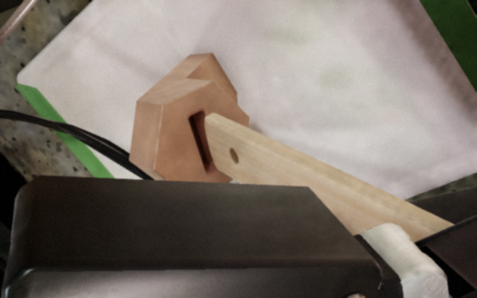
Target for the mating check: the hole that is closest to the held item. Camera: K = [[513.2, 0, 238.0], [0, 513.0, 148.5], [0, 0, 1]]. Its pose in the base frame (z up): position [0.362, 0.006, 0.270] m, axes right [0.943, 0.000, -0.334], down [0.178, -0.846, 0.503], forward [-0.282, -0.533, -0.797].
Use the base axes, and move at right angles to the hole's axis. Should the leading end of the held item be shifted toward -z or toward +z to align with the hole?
-z
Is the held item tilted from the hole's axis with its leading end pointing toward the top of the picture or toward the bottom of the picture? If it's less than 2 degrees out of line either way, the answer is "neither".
Up
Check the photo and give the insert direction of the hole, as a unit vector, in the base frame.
[-0.82, -0.29, -0.50]
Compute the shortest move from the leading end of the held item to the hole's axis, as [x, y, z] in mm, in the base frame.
[3.5, -4.8, -3.0]
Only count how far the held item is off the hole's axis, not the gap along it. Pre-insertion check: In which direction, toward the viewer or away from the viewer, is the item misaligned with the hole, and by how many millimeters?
Toward the viewer, 6.4 mm
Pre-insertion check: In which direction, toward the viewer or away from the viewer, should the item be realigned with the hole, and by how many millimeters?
Away from the viewer, 6.4 mm
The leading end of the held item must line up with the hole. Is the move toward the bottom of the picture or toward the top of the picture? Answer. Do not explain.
Down
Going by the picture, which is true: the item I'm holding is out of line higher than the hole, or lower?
higher
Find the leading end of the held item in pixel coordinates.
(212, 139)
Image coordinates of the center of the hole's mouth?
(205, 142)
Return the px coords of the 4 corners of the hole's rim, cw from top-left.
(187, 117), (203, 109), (221, 165), (206, 174)
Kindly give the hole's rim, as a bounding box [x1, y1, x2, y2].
[187, 109, 221, 174]
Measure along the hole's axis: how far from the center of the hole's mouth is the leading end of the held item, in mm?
14.0 mm
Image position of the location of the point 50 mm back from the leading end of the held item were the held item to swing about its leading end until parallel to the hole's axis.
(286, 157)
